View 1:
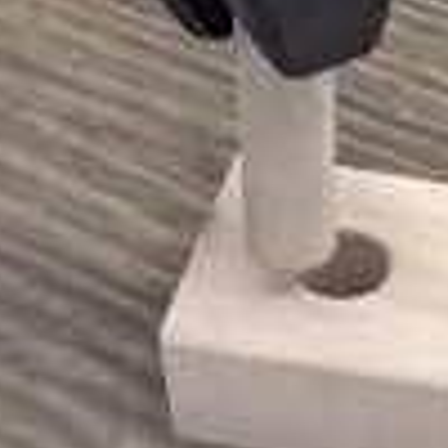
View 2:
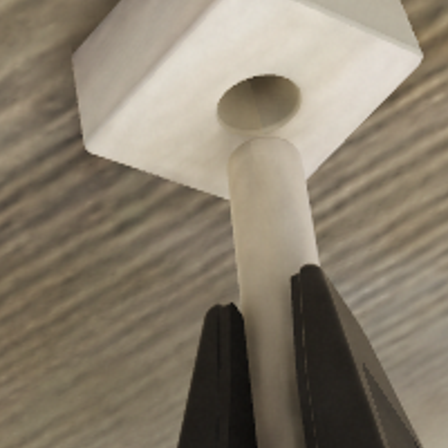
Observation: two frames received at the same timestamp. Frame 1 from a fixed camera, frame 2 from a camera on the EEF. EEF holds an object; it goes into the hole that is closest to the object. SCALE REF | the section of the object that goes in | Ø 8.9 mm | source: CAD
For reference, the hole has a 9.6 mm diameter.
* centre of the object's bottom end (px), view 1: (290, 249)
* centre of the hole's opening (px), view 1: (341, 261)
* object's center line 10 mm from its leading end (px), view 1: (288, 161)
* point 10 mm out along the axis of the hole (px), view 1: (339, 183)
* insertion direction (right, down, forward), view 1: [-0.03, 0.60, 0.80]
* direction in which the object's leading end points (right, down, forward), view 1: [-0.05, 0.69, 0.72]
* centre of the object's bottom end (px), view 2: (263, 161)
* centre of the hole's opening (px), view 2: (259, 107)
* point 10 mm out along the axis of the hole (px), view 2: (278, 175)
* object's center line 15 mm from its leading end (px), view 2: (279, 264)
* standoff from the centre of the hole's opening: 3.5 mm
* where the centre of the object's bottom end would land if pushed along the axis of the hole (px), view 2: (257, 138)
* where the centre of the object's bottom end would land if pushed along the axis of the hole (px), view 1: (292, 274)

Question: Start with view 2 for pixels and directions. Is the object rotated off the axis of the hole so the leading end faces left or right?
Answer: right

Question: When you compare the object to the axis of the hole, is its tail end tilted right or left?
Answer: left

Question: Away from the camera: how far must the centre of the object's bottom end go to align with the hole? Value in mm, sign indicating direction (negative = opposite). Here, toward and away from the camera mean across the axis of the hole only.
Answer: -5.1

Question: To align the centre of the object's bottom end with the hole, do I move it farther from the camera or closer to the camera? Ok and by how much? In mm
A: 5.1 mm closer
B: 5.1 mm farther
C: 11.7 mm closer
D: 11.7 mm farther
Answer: A

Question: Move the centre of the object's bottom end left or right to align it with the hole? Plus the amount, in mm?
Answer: 1.2 mm right

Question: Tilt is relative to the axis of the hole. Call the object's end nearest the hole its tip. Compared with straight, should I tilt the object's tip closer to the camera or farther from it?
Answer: Closer to the camera.

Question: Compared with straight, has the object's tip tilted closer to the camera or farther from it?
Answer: Farther from the camera.

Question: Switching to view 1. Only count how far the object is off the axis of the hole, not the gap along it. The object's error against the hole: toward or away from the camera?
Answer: Toward

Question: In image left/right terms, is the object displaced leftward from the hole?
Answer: Yes
